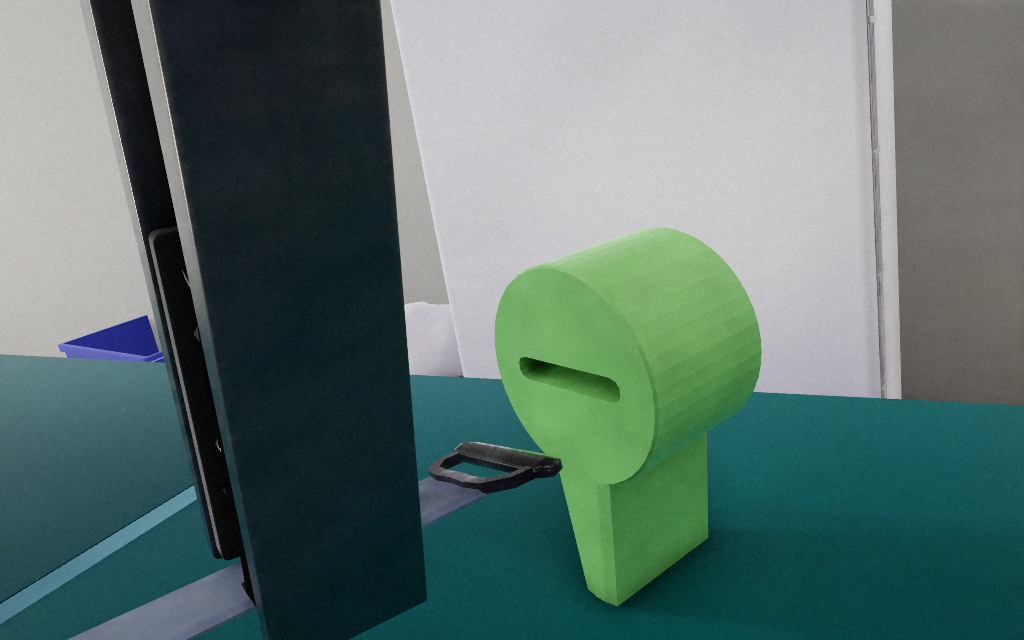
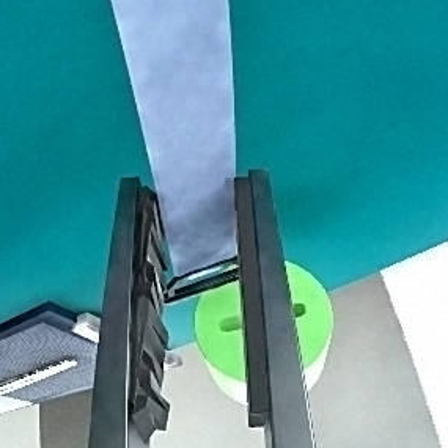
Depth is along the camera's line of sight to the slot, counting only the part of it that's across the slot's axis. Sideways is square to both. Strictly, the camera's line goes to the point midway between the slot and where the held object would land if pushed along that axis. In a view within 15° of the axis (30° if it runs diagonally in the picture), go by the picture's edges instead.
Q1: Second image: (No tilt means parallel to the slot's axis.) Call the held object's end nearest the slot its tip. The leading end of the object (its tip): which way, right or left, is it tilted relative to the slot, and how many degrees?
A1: Left, 2°

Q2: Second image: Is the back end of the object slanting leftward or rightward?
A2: It slants rightward.

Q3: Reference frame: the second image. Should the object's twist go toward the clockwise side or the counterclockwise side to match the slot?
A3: clockwise

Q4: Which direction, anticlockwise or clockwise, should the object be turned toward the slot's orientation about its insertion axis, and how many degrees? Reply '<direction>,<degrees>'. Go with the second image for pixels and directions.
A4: clockwise,10

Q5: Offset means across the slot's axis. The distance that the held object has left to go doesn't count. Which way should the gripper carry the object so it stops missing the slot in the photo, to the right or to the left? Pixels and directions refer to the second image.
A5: It should carry it to the right.

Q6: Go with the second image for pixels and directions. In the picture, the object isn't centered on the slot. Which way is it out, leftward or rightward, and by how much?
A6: Leftward, 14.1 mm
